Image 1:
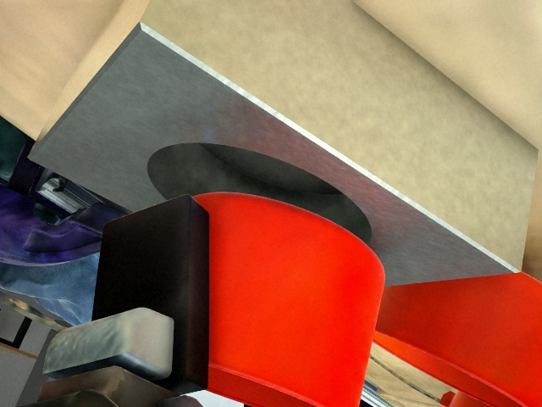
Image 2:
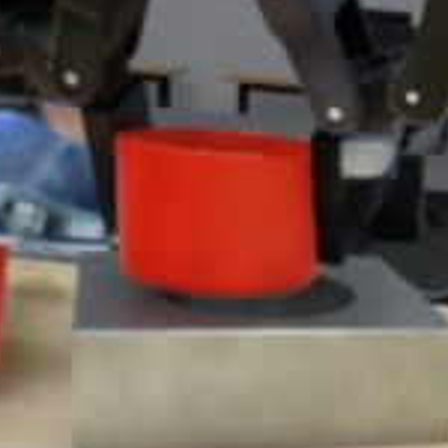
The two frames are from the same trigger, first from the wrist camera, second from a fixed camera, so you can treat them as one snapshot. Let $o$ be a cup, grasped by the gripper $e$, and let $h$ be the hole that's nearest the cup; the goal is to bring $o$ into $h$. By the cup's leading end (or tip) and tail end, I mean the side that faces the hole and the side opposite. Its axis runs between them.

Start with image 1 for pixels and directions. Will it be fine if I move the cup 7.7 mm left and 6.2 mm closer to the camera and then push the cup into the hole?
Yes. It's already straight, so go ahead.
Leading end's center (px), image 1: (281, 241)
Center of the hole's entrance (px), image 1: (257, 208)
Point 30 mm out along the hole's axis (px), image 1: (213, 334)
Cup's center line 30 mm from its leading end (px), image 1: (239, 365)
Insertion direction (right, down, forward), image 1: [0.29, -0.87, 0.39]
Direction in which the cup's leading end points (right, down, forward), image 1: [0.30, -0.87, 0.39]
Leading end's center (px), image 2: (220, 274)
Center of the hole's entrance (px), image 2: (257, 290)
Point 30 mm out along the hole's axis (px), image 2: (262, 177)
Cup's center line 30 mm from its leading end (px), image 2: (224, 161)
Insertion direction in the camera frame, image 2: [-0.09, 0.96, 0.28]
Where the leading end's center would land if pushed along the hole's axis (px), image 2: (219, 287)
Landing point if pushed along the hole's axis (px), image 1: (285, 227)

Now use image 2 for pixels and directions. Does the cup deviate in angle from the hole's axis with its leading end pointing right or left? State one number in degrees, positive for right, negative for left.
0
